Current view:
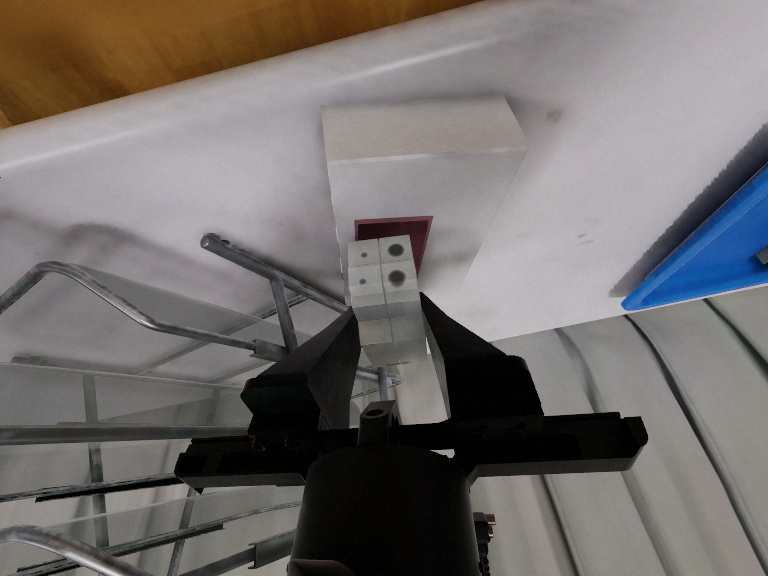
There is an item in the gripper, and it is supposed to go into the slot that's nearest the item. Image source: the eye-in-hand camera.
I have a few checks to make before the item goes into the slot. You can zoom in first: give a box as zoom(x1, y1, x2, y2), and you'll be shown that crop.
zoom(280, 150, 500, 370)
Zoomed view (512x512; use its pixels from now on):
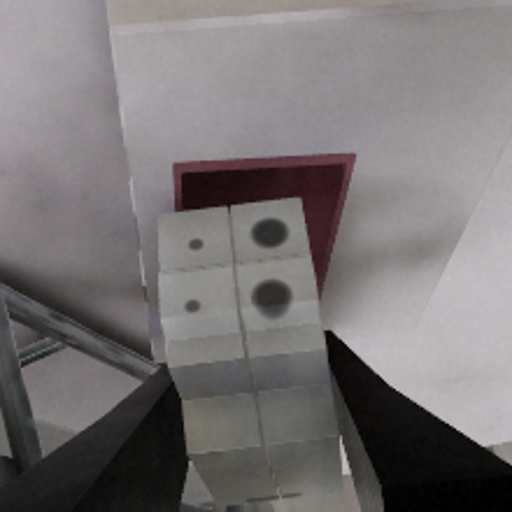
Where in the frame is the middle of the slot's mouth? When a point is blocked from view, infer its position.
(255, 262)
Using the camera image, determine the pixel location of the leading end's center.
(248, 285)
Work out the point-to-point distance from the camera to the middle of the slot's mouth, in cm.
20.7 cm
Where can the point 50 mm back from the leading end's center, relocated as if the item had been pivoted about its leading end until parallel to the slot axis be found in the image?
(283, 468)
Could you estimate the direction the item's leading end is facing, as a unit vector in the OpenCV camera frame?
[-0.10, -0.85, 0.52]
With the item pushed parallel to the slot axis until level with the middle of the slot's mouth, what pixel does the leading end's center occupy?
(244, 264)
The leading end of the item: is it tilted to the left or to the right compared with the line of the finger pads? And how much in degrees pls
Left, 4°
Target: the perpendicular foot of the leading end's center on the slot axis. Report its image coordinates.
(260, 282)
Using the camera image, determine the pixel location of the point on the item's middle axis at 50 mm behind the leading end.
(270, 466)
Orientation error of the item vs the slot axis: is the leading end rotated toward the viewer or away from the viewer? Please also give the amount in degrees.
Away, 4°
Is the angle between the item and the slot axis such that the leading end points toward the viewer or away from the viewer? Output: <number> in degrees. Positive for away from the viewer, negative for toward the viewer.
4
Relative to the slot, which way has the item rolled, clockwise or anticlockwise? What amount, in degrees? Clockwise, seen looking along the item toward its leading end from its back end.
Anticlockwise, 10°
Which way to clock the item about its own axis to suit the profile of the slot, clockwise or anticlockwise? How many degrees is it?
Clockwise, 10°
